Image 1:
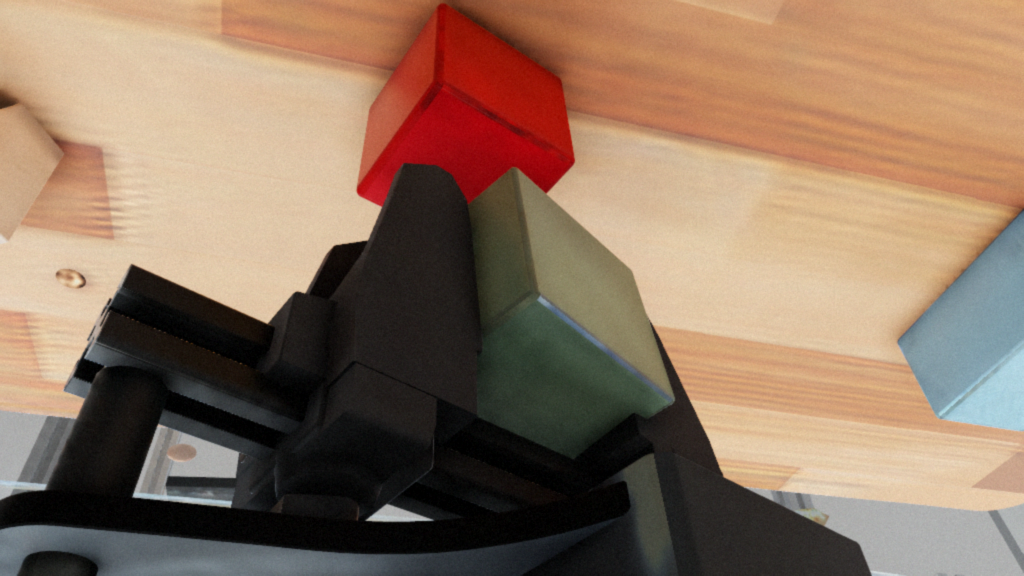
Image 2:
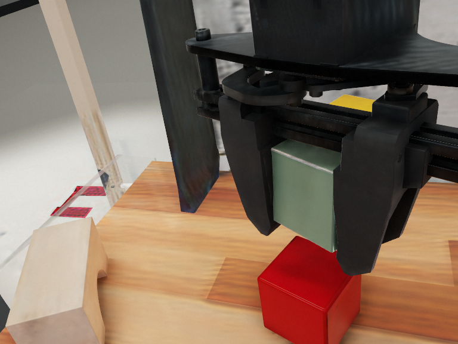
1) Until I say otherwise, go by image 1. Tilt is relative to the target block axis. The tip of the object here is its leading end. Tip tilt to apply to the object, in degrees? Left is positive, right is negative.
-2.7°
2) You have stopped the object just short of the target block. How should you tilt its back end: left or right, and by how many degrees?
Left, 2.7°
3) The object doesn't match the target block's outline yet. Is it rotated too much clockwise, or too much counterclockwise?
It's rotated too much clockwise.
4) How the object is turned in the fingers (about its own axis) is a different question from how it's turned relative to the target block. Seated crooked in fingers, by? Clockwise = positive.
+8.1°
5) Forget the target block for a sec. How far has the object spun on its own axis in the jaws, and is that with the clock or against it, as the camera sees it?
8.1 degrees with the clock
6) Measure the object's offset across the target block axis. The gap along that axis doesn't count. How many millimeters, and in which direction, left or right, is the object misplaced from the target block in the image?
7 mm, right
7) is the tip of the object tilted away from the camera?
yes
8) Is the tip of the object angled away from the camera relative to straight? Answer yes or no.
yes
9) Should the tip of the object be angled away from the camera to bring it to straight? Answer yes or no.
no
